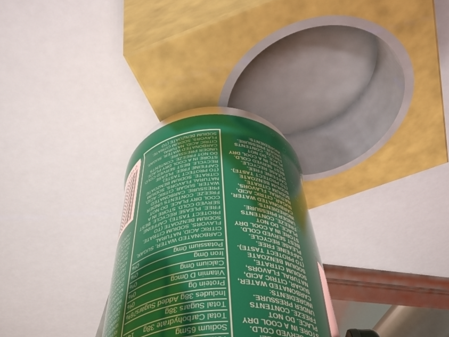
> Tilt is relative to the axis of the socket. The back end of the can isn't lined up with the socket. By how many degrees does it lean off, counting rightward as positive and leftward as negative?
-6°
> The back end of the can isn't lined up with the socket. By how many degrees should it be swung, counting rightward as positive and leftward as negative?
+6°
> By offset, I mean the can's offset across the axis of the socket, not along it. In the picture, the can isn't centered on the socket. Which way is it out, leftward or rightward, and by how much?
Leftward, 36.3 mm
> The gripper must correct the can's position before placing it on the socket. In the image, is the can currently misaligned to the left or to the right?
To the left
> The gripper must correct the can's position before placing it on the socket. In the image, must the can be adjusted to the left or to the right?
To the right
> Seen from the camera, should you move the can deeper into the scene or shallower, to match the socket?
Shallower
